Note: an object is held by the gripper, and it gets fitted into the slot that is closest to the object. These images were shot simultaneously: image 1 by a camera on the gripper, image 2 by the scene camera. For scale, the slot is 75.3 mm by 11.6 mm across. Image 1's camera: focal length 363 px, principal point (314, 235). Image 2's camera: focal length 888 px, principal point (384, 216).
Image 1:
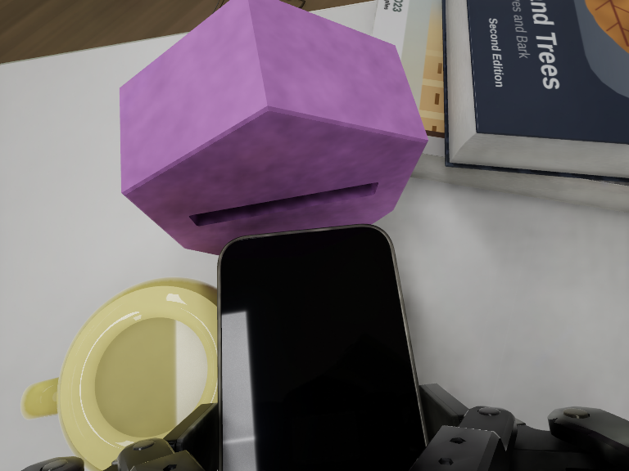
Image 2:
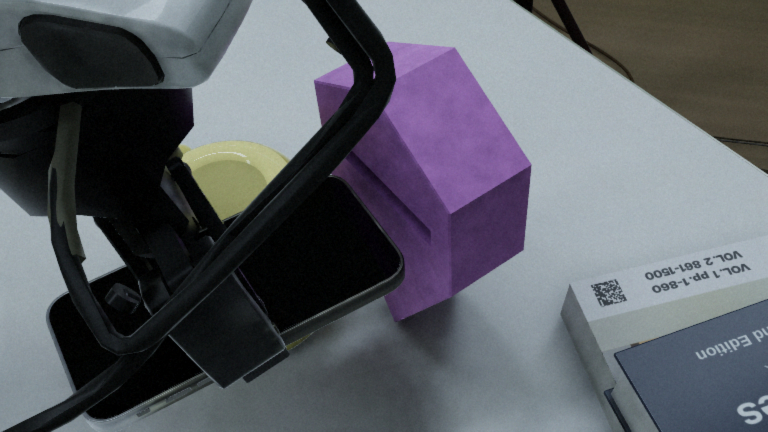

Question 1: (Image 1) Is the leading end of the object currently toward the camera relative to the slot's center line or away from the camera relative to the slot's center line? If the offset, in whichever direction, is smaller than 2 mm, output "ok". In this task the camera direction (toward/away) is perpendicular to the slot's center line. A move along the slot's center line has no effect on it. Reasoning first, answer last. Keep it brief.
Image 1: leading end at (303, 232), slot at (286, 204)
Image 2: leading end at (374, 221), slot at (380, 187)
Let g be the gap along the axis, d the offset away from image 1's camera, and s the offset to the right in image 1
s ≈ 5.0 mm
In image 1 it looks 13.1 mm out along the axis: 0.91 g + 0.42 d - 0.01 s = 13.1
In image 2 it looks 11.9 mm across the axis (down is positive): 0.61 d + 0.79 s = 11.9
Solving: g = 8.4 mm, d = 13.0 mm
Answer: away
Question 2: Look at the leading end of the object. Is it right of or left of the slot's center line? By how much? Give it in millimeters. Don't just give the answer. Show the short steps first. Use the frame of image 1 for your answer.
Leading end at (303, 232), slot at (286, 204)
Gap along the axis ≈ 8.4 mm
Pushed straight in, it lands at (300, 214)
Its miss has a component of 11.9 px right
Scale that way ≈ 2.38 px/mm
Offset = 11.9 / 2.38 = 5.0 mm
Answer: right, 5.0 mm
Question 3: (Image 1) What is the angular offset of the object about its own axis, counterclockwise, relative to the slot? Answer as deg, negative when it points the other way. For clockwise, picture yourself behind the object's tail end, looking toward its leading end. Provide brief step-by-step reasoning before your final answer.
Across its leading end, its midline runs from (234, 239) to (373, 225)
Matched to the slot, that would run from (233, 238) to (372, 226)
So it's rolled about 2° counterclockwise
Answer: 2
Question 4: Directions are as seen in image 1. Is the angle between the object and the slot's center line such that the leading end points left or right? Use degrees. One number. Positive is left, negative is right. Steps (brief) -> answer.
Leading end at (303, 232)
50 mm back along its center line: (314, 353)
If it were straight, that would be at (327, 351)
The difference has a component of 12.5 px left
At about 2.6 px/mm, that's 12.5 / 2.6 = 4.8 mm
Its tail end leans asin(4.8 / 50) = 6° that way, so its leading end points right
Answer: -6
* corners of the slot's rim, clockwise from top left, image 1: (188, 215), (378, 181), (374, 194), (197, 226)
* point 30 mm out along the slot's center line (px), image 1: (299, 276)
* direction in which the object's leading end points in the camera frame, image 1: [-0.10, -0.94, 0.34]
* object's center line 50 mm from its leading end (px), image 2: (277, 268)
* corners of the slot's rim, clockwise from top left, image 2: (334, 132), (430, 230), (431, 247), (336, 149)
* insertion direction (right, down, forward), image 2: [0.81, -0.48, 0.33]
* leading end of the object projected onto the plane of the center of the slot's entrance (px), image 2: (389, 212)
